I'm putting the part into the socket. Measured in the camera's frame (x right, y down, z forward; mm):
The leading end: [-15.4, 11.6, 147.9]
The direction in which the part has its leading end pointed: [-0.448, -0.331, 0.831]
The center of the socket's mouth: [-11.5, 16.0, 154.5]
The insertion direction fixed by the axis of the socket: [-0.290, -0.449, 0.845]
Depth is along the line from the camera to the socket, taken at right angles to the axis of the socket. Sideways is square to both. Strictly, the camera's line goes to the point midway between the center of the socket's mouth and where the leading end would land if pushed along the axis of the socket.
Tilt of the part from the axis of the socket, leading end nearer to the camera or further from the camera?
further
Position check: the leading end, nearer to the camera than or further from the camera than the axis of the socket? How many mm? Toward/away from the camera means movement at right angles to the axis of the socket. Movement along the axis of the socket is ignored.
nearer, 8.1 mm
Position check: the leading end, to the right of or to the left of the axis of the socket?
left
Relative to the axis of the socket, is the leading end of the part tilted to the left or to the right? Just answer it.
left
